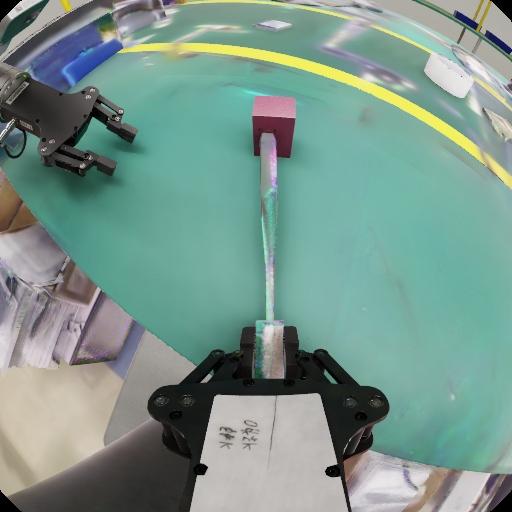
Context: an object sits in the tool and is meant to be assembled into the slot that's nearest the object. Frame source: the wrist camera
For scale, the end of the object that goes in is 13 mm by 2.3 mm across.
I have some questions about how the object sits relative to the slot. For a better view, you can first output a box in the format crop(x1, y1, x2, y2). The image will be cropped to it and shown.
crop(230, 90, 330, 190)
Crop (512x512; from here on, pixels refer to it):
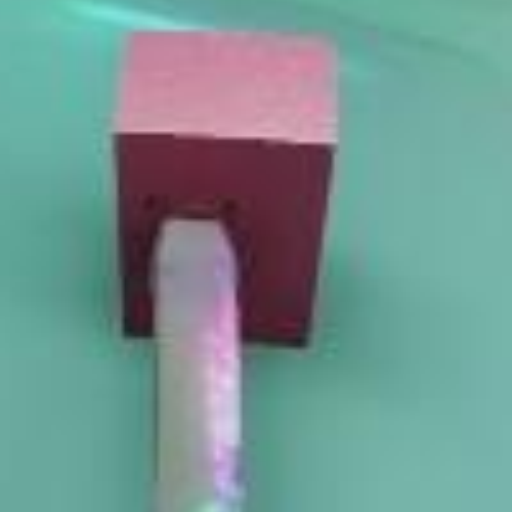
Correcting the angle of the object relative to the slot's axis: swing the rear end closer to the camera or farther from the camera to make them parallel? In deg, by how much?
4° closer
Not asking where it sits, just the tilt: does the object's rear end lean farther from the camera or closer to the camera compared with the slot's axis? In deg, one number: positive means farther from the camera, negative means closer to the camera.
+4
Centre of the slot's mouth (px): (189,205)
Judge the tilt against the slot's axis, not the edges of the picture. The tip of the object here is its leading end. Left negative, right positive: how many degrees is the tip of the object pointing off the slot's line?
-5°
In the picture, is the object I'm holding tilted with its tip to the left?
Yes
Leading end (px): (193,223)
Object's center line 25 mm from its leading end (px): (196,343)
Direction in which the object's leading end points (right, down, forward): [0.01, -0.97, 0.24]
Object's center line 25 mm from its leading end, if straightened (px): (183,334)
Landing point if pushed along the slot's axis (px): (193,215)
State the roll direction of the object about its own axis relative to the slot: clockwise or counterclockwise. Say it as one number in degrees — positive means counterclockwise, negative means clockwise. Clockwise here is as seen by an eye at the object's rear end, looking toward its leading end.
-7
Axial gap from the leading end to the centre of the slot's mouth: 2 mm
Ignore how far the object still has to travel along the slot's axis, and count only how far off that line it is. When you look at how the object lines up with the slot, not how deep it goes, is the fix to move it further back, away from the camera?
No
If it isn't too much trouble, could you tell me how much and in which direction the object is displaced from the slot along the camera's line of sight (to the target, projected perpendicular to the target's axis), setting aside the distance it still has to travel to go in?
2 mm away from the camera
